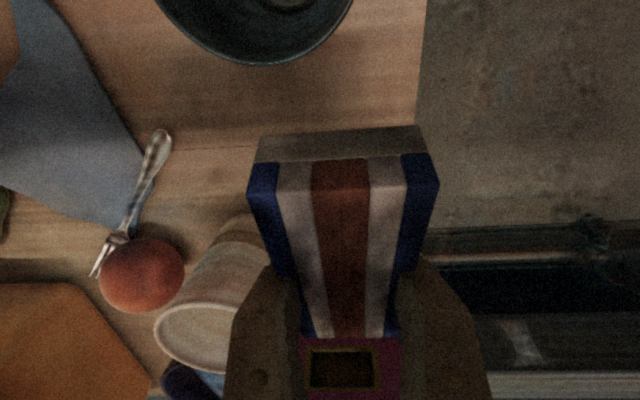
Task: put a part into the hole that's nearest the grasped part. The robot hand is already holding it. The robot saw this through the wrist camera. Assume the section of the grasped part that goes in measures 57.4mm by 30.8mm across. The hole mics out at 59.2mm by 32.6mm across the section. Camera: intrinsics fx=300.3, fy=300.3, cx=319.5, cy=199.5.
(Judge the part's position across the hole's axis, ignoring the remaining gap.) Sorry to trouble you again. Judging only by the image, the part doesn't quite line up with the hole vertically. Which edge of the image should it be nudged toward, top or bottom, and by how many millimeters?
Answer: Top, 1.6 mm
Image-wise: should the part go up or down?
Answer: Up
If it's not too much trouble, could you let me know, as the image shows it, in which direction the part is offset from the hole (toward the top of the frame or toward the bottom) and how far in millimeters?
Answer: Toward the bottom of the frame, 1.6 mm
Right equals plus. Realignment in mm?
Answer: -10.7 mm
